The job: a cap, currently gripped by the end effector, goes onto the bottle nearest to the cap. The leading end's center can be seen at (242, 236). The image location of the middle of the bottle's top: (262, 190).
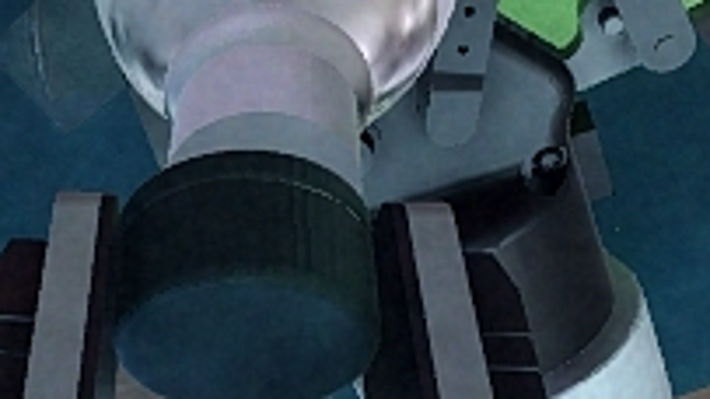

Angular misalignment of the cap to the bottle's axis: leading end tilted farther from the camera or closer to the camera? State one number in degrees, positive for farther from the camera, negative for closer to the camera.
-3

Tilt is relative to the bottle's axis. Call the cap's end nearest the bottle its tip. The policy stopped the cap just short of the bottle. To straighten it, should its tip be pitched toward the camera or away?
Its tip should be pitched away from the camera.

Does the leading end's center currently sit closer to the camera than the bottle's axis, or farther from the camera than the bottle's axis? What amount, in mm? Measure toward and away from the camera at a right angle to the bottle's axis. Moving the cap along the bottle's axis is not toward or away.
3.5 mm closer

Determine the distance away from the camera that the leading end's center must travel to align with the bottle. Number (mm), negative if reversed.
3.5

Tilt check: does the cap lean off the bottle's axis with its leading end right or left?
left

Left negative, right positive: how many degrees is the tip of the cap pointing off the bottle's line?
-4°

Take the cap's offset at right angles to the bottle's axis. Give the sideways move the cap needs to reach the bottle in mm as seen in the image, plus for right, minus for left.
+2.3 mm
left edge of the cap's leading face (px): (117, 237)
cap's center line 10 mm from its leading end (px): (244, 301)
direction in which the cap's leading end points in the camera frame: [0.03, -0.81, 0.58]

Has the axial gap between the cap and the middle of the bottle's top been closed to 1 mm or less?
no
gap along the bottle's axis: 12.2 mm
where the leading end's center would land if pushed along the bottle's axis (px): (246, 170)
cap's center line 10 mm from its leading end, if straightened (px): (238, 298)
